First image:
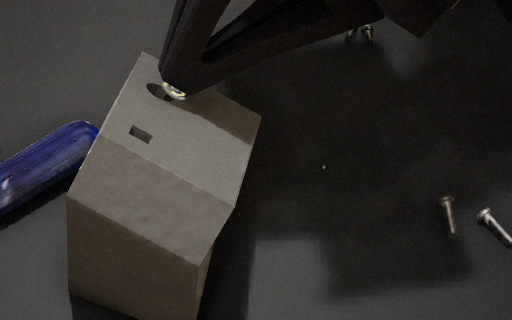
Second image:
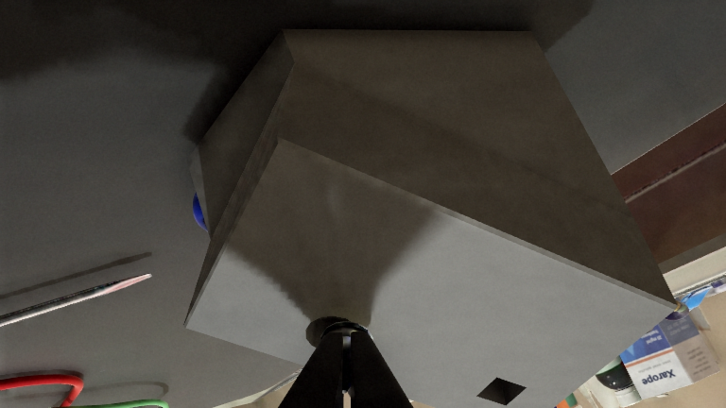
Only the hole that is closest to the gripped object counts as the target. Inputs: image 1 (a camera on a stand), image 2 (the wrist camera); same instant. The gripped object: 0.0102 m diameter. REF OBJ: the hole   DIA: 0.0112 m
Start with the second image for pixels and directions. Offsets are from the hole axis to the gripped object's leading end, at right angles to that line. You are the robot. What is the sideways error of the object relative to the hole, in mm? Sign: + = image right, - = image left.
+2.7 mm
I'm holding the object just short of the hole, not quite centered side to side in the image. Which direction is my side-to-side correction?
Leftward.
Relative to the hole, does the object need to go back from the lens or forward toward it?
Back from the lens, 3.3 mm.
